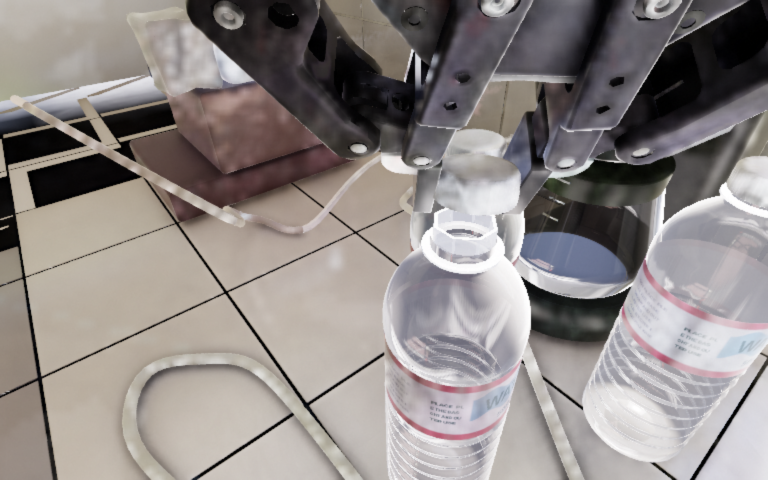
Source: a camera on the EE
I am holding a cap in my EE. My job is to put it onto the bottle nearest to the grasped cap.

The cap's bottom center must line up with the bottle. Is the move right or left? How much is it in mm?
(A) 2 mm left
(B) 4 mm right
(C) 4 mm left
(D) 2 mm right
A
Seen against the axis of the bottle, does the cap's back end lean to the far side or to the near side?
far side
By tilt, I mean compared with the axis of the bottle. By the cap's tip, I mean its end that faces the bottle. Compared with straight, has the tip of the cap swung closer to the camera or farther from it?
closer
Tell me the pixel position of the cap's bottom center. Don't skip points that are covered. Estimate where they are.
(474, 196)
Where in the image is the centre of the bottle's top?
(465, 221)
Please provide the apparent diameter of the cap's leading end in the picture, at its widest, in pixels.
86
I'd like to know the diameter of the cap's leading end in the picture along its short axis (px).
35
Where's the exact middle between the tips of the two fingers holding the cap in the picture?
(465, 190)
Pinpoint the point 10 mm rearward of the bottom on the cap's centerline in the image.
(477, 170)
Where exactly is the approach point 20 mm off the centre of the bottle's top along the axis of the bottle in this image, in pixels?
(470, 173)
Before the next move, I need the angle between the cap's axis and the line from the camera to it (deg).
66
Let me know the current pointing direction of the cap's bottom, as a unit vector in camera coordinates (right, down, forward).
[-0.02, 0.86, 0.51]
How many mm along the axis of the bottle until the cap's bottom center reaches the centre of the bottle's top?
11 mm
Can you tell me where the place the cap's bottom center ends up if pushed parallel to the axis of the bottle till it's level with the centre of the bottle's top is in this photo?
(470, 221)
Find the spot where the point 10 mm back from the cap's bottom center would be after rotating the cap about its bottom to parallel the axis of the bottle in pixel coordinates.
(477, 171)
